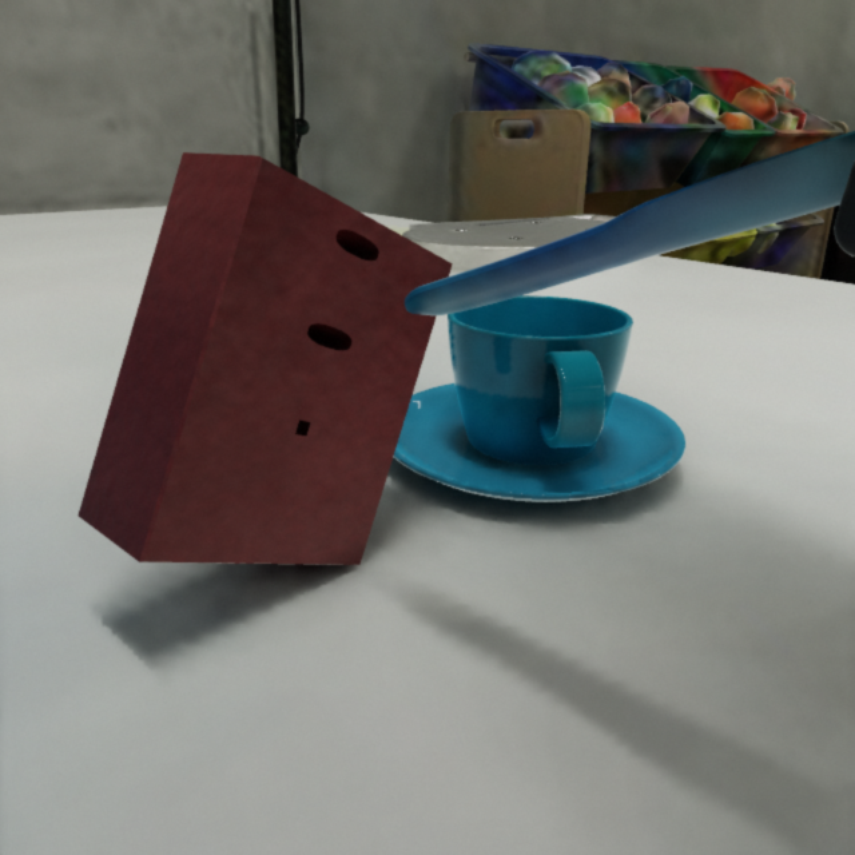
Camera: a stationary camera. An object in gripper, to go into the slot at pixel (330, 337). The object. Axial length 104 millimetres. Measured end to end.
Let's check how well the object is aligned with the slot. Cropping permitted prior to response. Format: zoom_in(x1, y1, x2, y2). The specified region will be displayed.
zoom_in(230, 90, 670, 530)
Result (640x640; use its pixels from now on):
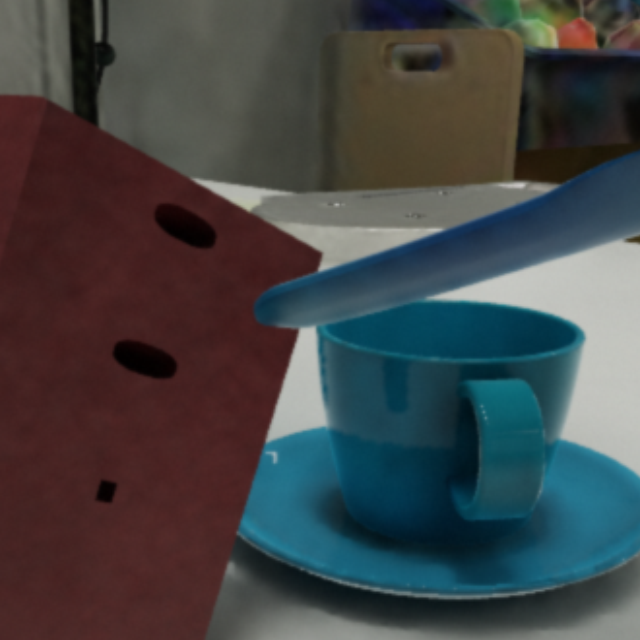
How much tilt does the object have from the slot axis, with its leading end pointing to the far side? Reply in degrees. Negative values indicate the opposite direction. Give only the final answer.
4
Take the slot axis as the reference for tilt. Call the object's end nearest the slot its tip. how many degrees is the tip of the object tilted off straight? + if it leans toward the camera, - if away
-4°
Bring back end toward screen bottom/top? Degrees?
Toward screen bottom, 21°
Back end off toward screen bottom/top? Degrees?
Toward screen top, 21°
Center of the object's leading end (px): (263,317)
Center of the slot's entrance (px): (146,359)
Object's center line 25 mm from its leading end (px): (414,271)
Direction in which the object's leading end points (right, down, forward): [-0.72, 0.11, 0.68]
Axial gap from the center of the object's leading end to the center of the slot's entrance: 21.1 mm
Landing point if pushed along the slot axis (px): (158,295)
